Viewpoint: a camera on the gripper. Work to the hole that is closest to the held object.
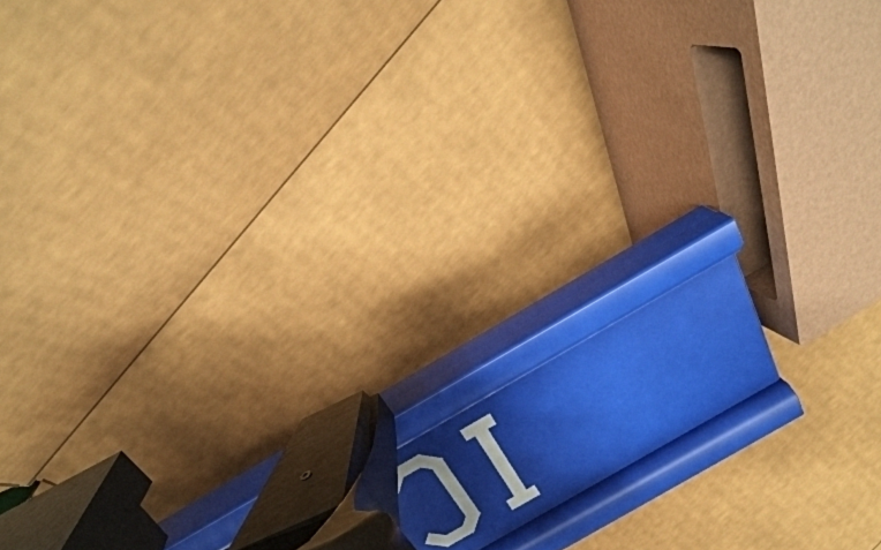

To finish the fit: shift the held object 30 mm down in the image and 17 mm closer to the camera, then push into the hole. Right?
Not yet. That move goes the wrong way. Swing the held object's back end 11° closer to the camera, pivoting on its leading end. Roll it 6° clockwise, as seen from its back end. Move the held object 30 mm up in the image and 17 mm closer to the camera. Then slide it straight in.
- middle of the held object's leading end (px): (756, 313)
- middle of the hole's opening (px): (736, 180)
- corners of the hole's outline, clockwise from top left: (689, 44), (740, 48), (777, 302), (733, 280)
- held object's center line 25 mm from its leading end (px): (669, 363)
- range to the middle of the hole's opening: 18.5 cm
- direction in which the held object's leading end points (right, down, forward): [0.86, -0.50, -0.05]
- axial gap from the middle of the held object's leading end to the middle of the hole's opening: 4 mm
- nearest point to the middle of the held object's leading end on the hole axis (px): (721, 189)
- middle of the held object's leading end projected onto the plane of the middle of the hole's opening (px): (769, 305)
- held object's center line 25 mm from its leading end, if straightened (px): (675, 362)
